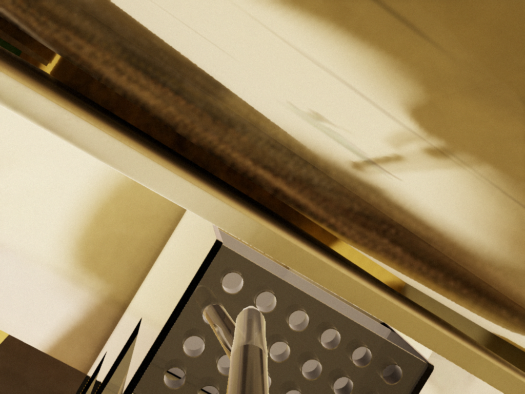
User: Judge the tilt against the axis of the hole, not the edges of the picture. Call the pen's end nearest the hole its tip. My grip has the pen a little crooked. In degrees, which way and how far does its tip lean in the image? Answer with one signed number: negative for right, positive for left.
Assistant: -8°
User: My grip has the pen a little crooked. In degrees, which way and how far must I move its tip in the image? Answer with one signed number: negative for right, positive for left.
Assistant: 8°
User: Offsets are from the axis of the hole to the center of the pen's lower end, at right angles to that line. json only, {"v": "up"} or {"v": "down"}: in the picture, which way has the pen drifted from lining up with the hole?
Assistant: {"v": "up"}
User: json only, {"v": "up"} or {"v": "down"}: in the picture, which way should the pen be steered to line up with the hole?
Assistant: {"v": "down"}
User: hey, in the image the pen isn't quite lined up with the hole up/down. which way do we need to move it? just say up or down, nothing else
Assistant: down
